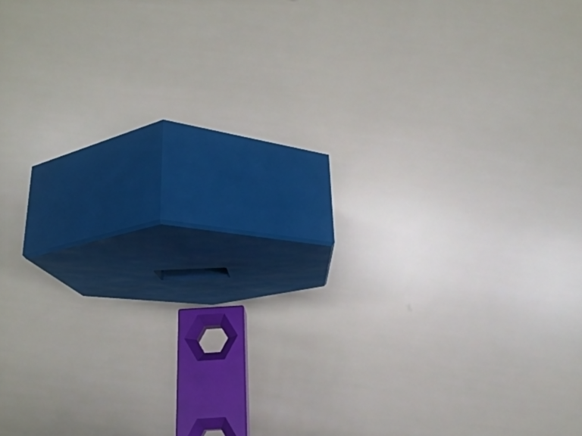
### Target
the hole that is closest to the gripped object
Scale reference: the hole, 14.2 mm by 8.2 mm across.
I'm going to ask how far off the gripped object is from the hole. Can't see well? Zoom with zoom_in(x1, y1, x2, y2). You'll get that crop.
zoom_in(120, 116, 440, 436)
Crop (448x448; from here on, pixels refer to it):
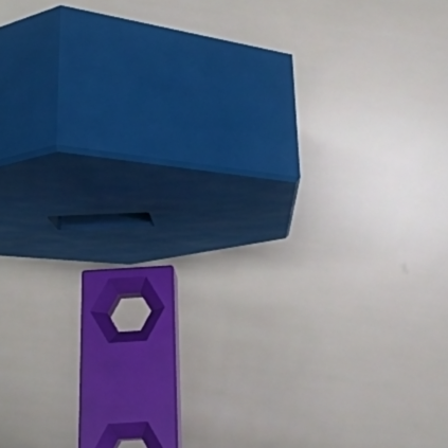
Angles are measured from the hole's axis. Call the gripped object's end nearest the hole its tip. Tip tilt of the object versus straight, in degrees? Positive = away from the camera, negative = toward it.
+4.5°
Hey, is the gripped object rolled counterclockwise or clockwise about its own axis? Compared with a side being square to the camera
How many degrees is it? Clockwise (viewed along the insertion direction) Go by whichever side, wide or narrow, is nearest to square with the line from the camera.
Counterclockwise, 7.9 deg
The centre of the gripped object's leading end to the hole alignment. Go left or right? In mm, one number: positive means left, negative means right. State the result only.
+3.9
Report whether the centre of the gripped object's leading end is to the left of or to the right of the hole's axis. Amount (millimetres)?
Right, 3.9 mm
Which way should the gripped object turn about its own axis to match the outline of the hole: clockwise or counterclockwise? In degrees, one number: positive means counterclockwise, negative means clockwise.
-0.7
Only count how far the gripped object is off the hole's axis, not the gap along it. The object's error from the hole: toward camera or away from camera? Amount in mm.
Toward camera, 6.5 mm.
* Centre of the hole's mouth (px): [102, 221]
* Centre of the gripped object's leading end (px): [130, 273]
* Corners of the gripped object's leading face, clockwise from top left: [81, 269], [173, 264], [177, 276], [89, 281]
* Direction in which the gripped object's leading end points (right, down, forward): [-0.05, -0.91, 0.40]
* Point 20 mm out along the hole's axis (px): [100, 365]
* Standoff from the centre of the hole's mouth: 8.8 mm
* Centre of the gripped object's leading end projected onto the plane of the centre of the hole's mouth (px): [130, 209]
